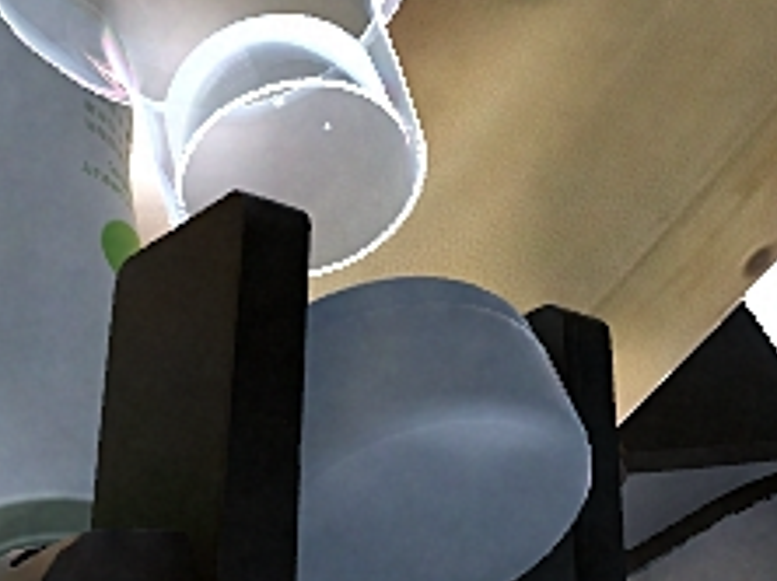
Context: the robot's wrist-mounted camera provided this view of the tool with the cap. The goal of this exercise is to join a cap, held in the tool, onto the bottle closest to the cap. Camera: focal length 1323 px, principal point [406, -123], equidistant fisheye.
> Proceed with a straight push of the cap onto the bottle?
Not yet. Move the cap 13.1 mm toward the viewer. Then guide it straight on.
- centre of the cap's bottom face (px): [377, 402]
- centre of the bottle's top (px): [297, 181]
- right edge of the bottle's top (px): [426, 138]
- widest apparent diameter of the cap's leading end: 339 px
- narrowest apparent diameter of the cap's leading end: 221 px
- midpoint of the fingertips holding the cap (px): [373, 298]
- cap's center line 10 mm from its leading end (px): [411, 484]
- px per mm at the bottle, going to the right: 10.9
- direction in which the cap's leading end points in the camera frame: [-0.29, -0.39, 0.87]
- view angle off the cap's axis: 48.7°
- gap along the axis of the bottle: 16.9 mm
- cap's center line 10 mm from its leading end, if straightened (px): [408, 487]
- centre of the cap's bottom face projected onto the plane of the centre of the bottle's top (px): [333, 277]
